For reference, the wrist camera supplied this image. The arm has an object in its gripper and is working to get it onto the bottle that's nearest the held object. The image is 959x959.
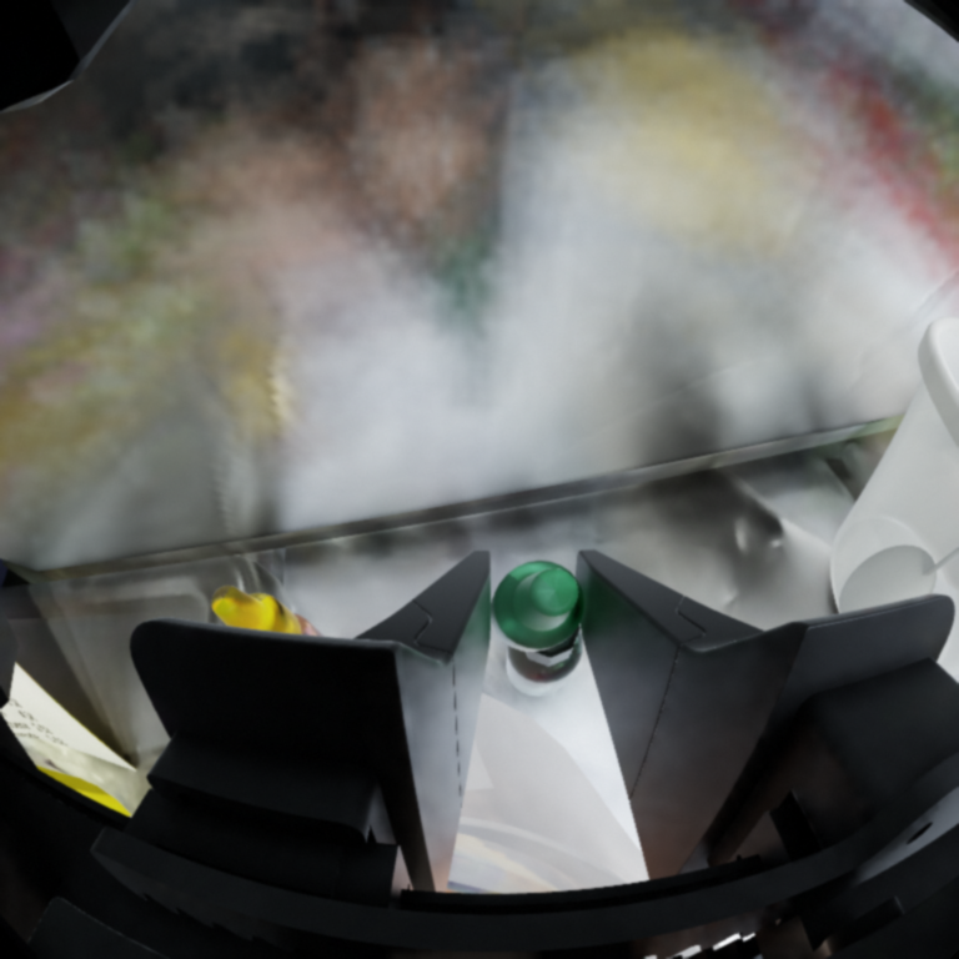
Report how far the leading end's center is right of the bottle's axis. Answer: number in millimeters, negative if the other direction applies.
-5
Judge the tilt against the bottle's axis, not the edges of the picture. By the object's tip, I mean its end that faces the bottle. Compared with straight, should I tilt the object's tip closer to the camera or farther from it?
Closer to the camera.
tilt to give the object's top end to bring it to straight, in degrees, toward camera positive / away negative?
-11°
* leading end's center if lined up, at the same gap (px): [551, 614]
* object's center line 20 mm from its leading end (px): [540, 598]
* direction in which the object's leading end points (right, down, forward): [0.02, 0.40, 0.92]
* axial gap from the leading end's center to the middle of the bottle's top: 11 mm
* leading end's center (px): [532, 610]
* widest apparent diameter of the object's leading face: 84 px
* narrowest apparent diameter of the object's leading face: 81 px
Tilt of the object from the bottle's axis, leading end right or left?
left
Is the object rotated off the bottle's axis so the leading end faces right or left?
left
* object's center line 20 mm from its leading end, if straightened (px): [532, 578]
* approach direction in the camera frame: [0.10, 0.58, 0.81]
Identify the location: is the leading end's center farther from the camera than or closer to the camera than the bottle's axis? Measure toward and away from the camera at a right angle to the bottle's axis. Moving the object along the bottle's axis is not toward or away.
farther
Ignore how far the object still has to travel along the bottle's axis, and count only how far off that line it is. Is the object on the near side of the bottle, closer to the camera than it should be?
No
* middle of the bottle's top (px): [549, 628]
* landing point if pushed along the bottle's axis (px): [532, 624]
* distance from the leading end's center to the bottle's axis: 5 mm
